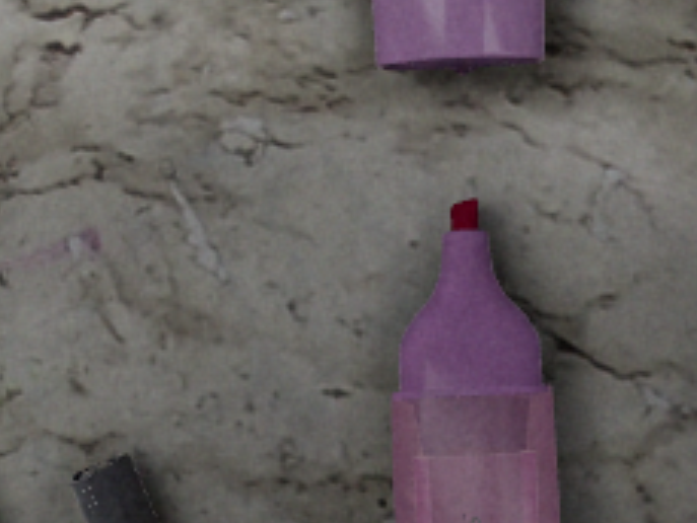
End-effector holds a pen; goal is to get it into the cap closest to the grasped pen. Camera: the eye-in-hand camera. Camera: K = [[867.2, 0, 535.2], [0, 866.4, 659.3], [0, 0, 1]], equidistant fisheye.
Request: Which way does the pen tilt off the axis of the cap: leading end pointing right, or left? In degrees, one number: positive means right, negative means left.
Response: 0.1

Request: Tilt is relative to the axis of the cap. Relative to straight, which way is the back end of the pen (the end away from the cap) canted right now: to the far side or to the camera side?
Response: Camera side

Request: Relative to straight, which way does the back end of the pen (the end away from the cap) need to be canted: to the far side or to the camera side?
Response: Far side

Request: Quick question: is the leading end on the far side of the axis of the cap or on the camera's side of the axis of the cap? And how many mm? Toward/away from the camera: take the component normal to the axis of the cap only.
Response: Unclear from this view: somewhere between 2.0 mm to the far side and 22.0 mm to the far side. A closer look or another angle would help.

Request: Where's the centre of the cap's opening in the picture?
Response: [460, 62]

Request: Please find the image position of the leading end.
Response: [464, 198]

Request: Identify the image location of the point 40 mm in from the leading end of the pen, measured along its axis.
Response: [474, 450]

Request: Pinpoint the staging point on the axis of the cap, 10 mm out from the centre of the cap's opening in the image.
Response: [463, 128]

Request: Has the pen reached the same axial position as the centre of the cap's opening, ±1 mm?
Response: no

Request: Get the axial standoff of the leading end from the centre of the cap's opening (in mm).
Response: 21.1 mm

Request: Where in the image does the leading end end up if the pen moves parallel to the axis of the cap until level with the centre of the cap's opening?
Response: [459, 66]

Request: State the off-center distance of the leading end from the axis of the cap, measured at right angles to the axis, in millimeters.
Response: 6.3 mm
